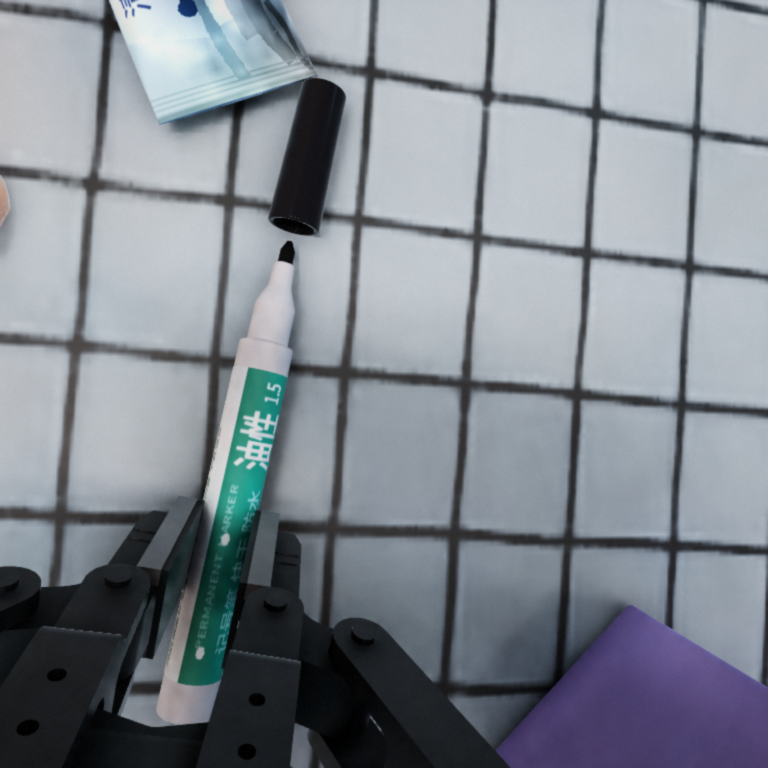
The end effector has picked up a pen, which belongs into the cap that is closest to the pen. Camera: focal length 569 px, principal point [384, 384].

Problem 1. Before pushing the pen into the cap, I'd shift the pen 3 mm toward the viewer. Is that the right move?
No. Swing the pen's back end 4° away from the viewer, pivoting on its leading end. Then make that move, and guide it straight in.
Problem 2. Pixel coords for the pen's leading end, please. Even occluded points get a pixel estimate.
[289, 241]
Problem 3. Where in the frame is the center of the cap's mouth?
[293, 226]
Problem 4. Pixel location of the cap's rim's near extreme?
[294, 220]
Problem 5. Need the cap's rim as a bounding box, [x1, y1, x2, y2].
[273, 218, 313, 234]
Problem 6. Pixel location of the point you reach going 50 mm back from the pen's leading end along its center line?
[252, 408]
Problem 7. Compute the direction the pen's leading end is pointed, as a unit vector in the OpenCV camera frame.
[0.19, -0.97, 0.13]
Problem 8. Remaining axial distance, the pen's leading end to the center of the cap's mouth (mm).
4 mm
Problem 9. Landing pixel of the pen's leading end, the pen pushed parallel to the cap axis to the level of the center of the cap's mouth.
[292, 229]
